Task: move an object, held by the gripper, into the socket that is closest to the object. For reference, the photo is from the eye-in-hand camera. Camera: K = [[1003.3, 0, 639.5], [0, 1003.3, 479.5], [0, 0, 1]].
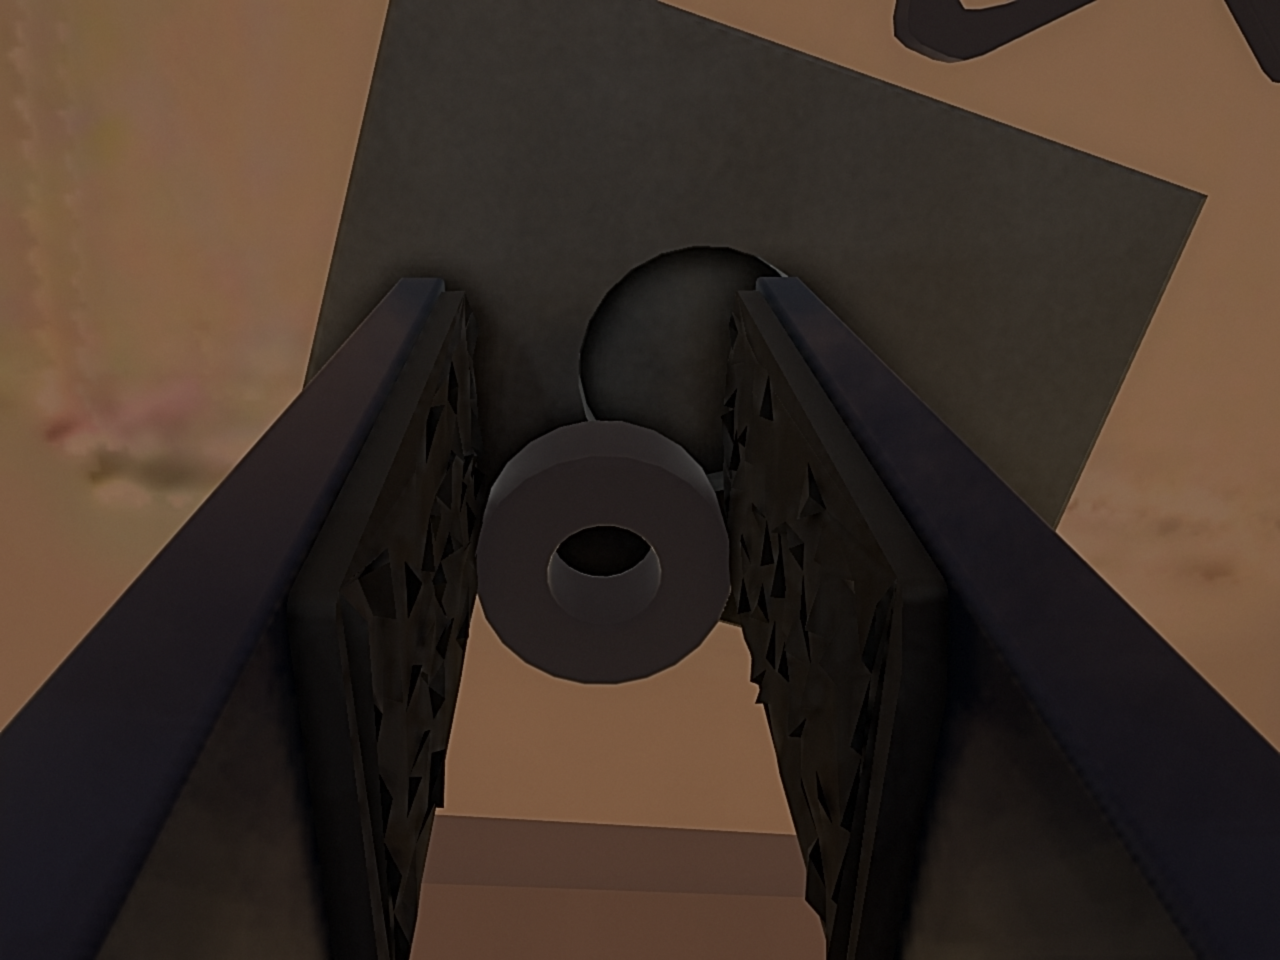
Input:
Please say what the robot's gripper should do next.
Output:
Tilt the object's back end 6° toward the viewer, pivoting on its leading end. Shift the object 13 mm to the right and 12 mm toward the viewer. Then guide it straight in.
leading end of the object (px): (602, 529)
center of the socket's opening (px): (703, 373)
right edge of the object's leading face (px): (718, 503)
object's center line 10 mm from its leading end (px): (604, 579)
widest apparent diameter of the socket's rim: 252 px
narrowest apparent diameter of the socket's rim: 243 px
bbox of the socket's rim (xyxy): [578, 245, 827, 492]
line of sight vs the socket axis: 13°
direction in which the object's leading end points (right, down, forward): [-0.05, -0.39, 0.92]
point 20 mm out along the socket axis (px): (731, 423)
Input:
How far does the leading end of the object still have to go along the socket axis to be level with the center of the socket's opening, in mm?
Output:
Can't tell exactly from nearly end-on: about 0 to 8 mm. A side view would help.
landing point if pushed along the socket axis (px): (602, 516)
